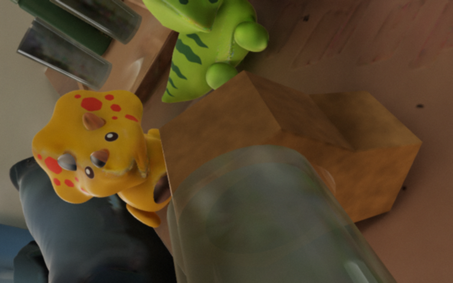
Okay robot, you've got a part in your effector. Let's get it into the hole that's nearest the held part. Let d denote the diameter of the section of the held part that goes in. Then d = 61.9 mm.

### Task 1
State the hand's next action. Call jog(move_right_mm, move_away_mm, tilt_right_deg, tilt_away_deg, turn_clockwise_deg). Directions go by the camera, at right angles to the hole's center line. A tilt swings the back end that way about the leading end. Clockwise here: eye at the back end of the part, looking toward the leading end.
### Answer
jog(9.6, 27.9, -1, -1, 0)
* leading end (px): (243, 203)
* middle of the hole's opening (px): (272, 213)
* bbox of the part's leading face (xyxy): [166, 144, 314, 249]
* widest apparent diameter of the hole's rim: 138 px
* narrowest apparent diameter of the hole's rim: 78 px
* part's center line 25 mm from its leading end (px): (267, 259)
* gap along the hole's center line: 8.9 mm
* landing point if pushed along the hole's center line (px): (236, 187)
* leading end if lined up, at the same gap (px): (279, 228)
